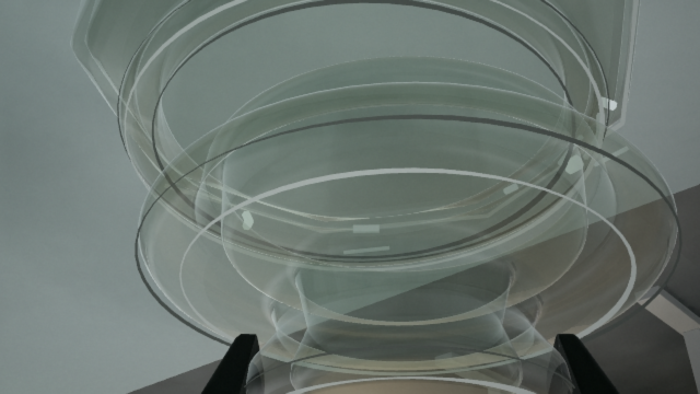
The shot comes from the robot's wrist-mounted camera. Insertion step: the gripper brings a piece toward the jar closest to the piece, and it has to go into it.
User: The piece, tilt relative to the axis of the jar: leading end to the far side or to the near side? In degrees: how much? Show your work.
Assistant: If it were straight, the piece would be seen about 56° from end-on
It's seen about 57° from end-on
Its tail end leans 57 - 56 = 1° to the far side, so its leading end points to the near side
Answer: near side, 1°

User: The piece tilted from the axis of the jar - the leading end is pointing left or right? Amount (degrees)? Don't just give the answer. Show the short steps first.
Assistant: Leading end at (400, 185)
30 mm back along its center line: (404, 326)
If it were straight, that would be at (406, 325)
The difference has a component of 2.7 px left
At about 5.63 px/mm, that's 2.7 / 5.63 = 0.5 mm
Its tail end leans asin(0.5 / 30) = 1° that way, so its leading end points right
Answer: right, 1°

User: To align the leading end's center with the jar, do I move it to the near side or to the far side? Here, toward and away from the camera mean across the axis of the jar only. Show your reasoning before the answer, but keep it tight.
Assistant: Leading end at (400, 185), jar at (360, 157)
Gap along the axis ≈ 4.6 mm
Pushed straight in, it lands at (399, 166)
Its miss has a component of 10.2 px to the far side
Scale that way ≈ 2.94 px/mm
Offset = 10.2 / 2.94 = 3.5 mm
Answer: near side

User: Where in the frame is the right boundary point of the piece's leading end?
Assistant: (595, 182)

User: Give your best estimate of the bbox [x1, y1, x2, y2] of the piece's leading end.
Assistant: [206, 51, 599, 273]

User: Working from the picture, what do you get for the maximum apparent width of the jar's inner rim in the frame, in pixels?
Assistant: 422 px

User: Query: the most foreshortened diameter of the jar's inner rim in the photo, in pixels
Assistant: 252 px

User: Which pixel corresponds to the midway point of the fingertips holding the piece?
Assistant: (404, 352)

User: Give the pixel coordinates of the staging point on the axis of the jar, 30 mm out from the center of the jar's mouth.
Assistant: (362, 293)

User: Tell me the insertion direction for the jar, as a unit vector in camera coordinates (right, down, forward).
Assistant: [0.00, -0.83, 0.55]

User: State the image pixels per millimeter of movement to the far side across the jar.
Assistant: 3.0

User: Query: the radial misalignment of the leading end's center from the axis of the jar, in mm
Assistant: 8.5 mm
